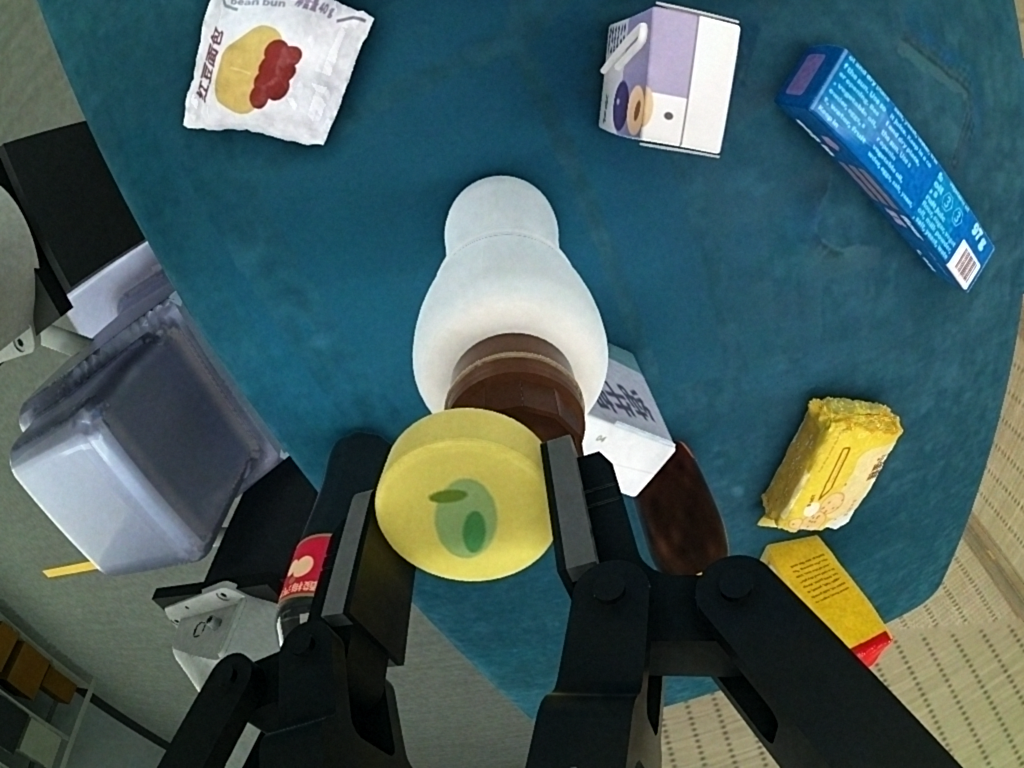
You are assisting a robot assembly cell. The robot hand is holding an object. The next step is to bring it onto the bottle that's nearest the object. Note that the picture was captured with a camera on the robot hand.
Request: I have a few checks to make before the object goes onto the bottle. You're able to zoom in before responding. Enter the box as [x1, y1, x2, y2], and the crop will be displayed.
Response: [200, 260, 580, 640]
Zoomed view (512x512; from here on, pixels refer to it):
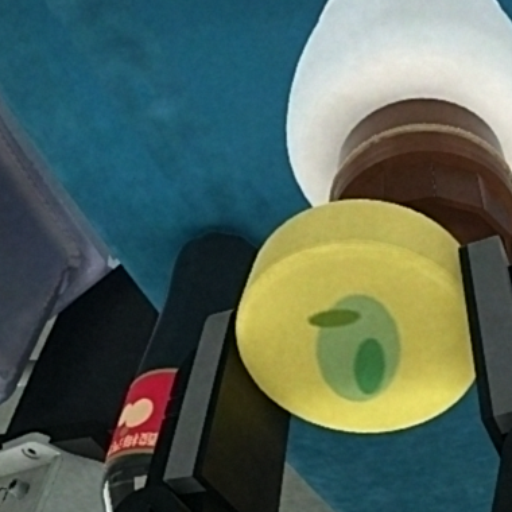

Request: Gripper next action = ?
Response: Swing the object's tail end 3° to the right and 6° further from the camera, pivoting on its leading end. Shift the object 11.6 mm to the right and 2.2 mm further from the camera. Then guide it straight on.
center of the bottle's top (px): (428, 271)
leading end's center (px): (364, 296)
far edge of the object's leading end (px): (368, 379)
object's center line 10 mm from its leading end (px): (360, 332)
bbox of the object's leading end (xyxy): [253, 196, 478, 379]
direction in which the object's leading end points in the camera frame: [0.01, -0.44, 0.90]
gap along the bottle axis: 8.9 mm
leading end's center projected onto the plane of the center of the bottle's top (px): (365, 263)
